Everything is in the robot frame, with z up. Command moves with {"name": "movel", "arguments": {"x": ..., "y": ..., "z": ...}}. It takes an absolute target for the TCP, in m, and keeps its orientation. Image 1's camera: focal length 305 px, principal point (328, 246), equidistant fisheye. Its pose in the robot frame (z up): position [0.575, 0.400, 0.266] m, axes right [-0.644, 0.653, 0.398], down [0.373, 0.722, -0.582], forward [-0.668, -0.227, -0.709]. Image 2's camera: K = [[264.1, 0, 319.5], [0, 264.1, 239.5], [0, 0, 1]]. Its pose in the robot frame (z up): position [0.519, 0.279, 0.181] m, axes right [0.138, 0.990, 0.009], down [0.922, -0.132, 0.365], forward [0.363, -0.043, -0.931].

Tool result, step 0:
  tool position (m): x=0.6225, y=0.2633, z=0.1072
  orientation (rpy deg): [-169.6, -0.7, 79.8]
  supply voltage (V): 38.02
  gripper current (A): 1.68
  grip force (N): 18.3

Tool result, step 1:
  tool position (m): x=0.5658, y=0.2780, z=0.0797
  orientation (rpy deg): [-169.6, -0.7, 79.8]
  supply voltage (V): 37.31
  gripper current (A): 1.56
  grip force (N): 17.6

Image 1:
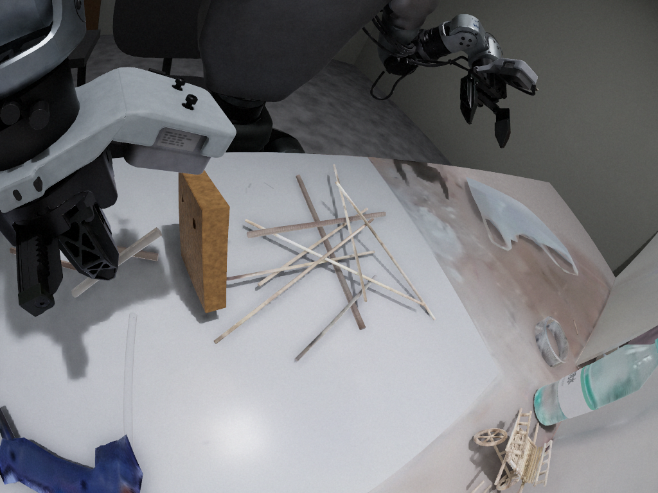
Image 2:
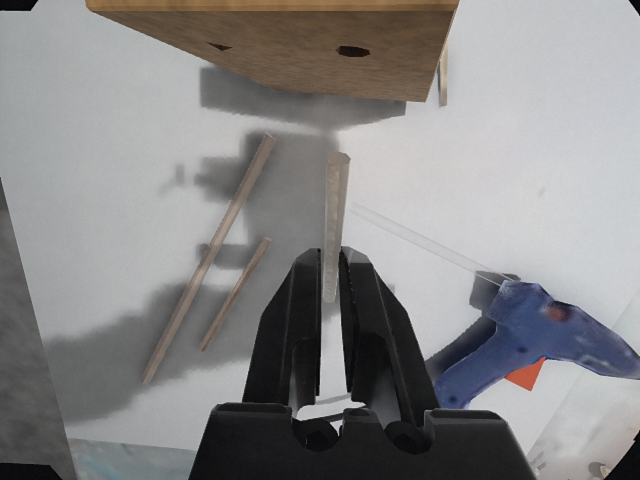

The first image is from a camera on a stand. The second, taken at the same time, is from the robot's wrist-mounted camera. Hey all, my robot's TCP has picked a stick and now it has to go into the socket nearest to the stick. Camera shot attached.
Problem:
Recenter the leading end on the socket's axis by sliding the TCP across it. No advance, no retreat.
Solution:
{"name": "movel", "arguments": {"x": 0.5657, "y": 0.2778, "z": 0.0813}}
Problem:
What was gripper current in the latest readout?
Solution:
1.56 A
